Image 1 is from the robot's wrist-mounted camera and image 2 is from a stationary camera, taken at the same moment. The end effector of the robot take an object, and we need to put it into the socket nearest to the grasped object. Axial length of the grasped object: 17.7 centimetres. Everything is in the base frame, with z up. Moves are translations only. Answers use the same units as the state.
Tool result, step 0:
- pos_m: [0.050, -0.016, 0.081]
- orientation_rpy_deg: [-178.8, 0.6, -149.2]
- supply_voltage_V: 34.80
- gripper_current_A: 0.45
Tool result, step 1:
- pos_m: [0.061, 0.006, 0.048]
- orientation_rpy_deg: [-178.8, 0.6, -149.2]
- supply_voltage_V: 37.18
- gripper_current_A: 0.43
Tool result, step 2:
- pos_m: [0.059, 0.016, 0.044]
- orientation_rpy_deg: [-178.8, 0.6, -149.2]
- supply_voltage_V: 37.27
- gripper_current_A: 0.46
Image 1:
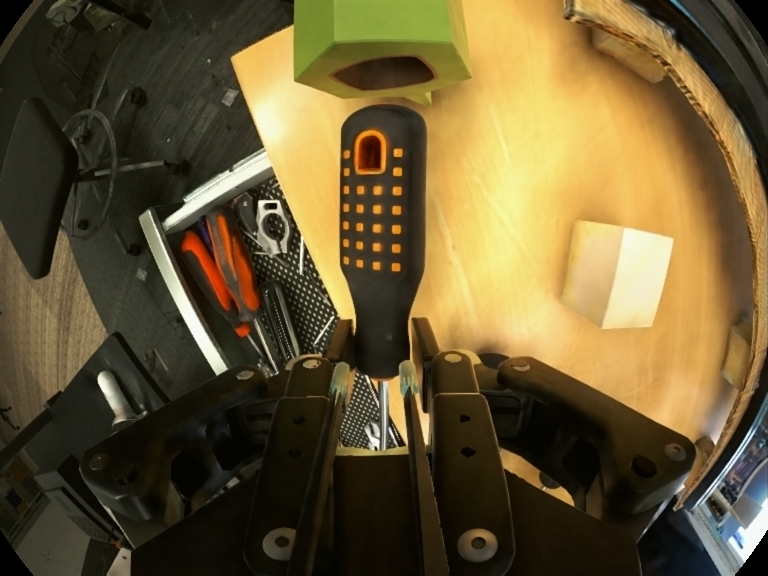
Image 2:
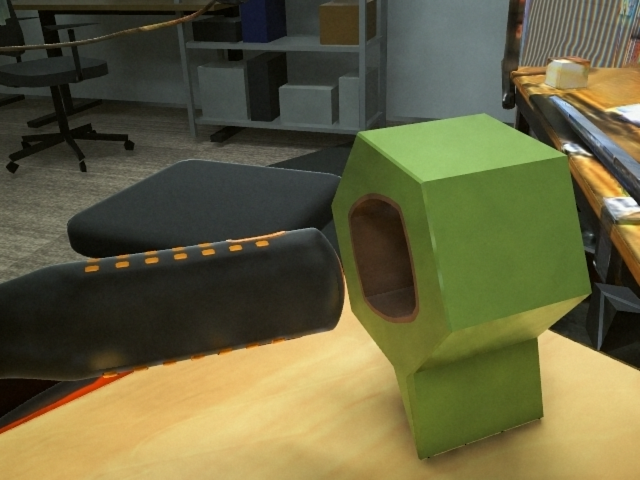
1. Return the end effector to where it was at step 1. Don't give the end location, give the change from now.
[0.002, -0.010, 0.004]
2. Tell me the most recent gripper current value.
0.46 A
